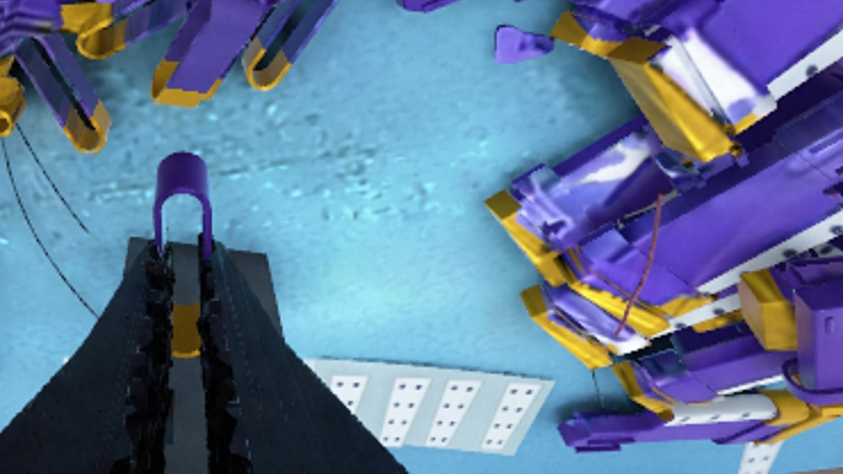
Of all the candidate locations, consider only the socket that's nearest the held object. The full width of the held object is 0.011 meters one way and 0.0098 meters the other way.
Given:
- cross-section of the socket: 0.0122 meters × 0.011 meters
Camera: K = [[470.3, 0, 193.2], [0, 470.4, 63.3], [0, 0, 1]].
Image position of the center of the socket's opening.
(150, 413)
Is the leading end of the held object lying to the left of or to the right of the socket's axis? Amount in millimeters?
Right, 3.5 mm
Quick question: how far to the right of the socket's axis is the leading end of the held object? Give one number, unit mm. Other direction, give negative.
3.5
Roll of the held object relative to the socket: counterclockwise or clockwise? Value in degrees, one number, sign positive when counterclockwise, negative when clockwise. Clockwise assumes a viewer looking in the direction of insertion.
0
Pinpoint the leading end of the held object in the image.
(185, 333)
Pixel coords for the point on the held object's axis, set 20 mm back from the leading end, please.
(184, 257)
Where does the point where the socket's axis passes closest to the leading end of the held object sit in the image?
(171, 318)
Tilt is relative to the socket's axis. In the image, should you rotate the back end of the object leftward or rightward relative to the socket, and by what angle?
Rightward, 10°
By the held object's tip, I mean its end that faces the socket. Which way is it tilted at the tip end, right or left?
right
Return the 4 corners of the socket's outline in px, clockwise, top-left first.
(130, 384), (174, 388), (173, 444), (124, 439)
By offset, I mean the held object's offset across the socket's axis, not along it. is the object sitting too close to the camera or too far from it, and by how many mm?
too close to the camera, 2.4 mm
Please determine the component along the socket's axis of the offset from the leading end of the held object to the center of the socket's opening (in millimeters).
31.0 mm
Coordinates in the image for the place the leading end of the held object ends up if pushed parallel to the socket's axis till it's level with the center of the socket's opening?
(162, 428)
